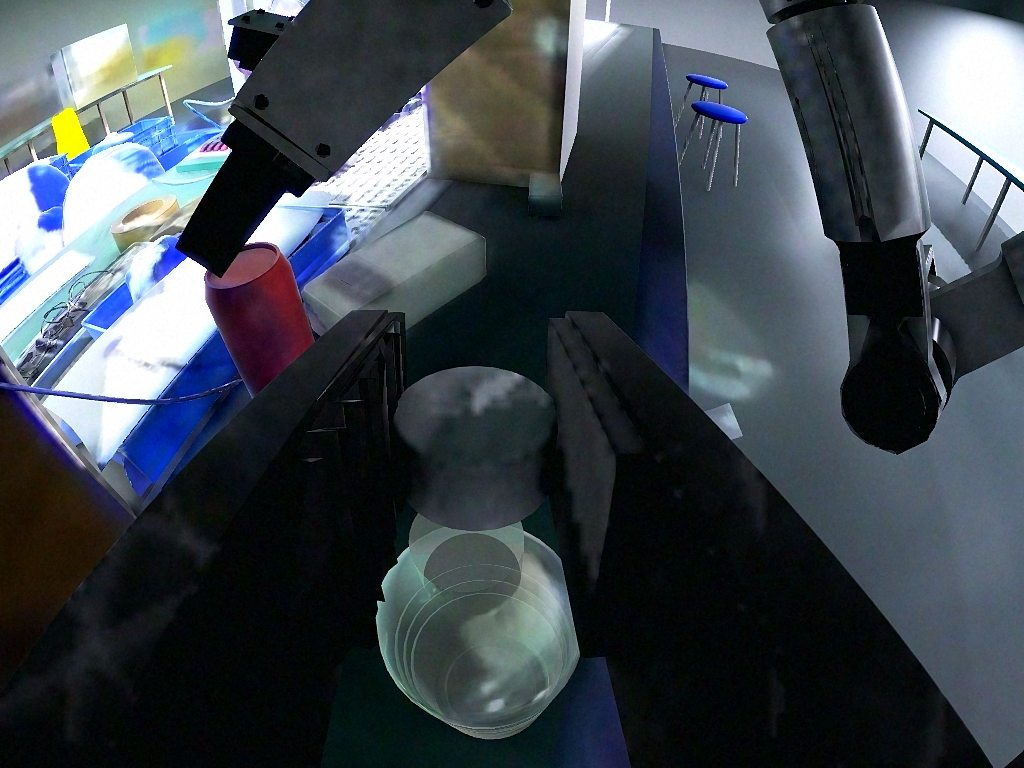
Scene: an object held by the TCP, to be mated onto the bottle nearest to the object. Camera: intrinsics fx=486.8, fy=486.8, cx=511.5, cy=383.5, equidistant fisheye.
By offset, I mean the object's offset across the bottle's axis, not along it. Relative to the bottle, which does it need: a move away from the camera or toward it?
toward

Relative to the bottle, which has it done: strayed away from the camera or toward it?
away

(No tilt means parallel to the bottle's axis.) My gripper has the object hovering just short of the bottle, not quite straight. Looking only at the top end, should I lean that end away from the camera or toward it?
Toward the camera.

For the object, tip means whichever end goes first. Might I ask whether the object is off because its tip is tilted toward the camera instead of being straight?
Yes

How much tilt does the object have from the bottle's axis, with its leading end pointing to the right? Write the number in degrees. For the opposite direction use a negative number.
-3

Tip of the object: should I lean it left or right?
Right.

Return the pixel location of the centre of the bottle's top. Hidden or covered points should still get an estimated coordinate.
(466, 537)

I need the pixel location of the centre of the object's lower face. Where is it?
(475, 476)

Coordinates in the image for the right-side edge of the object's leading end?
(550, 470)

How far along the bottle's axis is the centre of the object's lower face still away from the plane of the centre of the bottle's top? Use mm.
16.8 mm

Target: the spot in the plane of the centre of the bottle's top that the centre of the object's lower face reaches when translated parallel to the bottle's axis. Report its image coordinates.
(479, 522)
